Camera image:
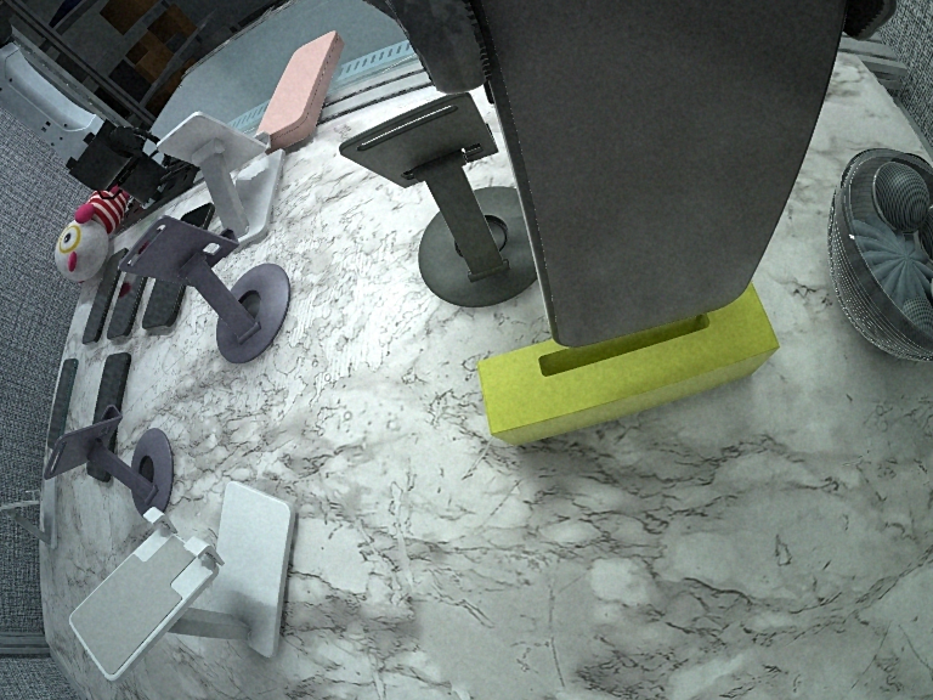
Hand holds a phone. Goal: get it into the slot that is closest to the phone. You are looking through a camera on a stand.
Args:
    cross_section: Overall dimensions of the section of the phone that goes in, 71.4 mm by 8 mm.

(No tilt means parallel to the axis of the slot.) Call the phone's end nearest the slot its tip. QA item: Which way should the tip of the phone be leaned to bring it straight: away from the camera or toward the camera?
The tip should be leaned 6° away from the camera.
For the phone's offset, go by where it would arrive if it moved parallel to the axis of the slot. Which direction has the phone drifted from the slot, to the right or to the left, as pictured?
It has drifted to the right.
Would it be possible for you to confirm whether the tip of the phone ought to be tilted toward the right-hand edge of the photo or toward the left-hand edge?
It ought to be tilted toward the right-hand edge.
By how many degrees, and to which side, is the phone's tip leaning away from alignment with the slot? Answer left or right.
3 degrees, left
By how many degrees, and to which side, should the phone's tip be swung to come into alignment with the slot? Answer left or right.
3 degrees, right
